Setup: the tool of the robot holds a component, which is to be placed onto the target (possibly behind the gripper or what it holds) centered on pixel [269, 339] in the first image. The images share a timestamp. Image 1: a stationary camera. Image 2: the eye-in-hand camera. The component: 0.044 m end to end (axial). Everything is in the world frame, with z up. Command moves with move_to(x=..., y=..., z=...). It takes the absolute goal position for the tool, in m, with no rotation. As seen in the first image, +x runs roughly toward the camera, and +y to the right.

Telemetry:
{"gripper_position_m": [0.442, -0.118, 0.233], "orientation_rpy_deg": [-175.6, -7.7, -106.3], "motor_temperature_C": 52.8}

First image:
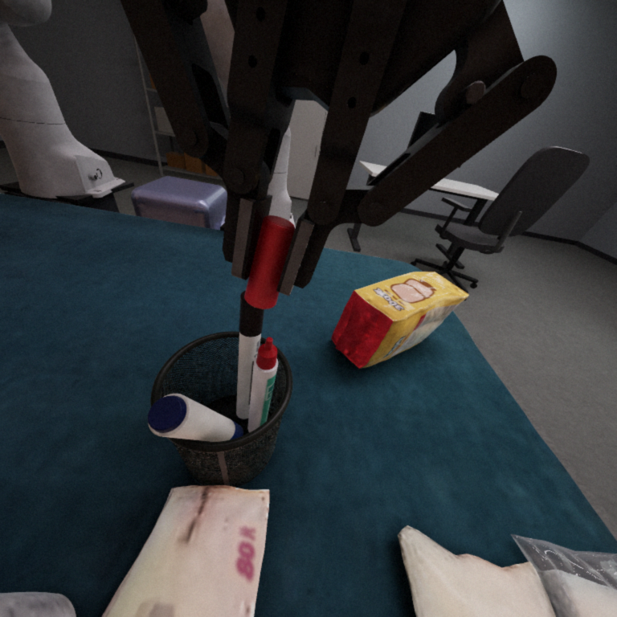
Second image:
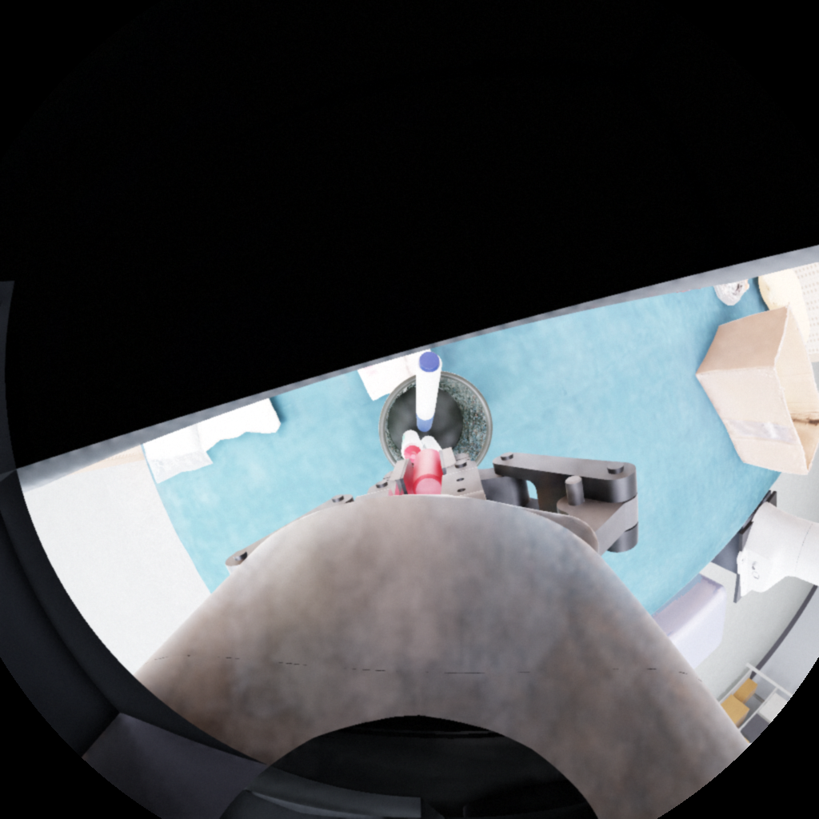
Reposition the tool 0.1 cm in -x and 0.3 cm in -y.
move_to(x=0.441, y=-0.121, z=0.233)
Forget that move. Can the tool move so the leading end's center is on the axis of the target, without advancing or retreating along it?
move_to(x=0.446, y=-0.111, z=0.233)
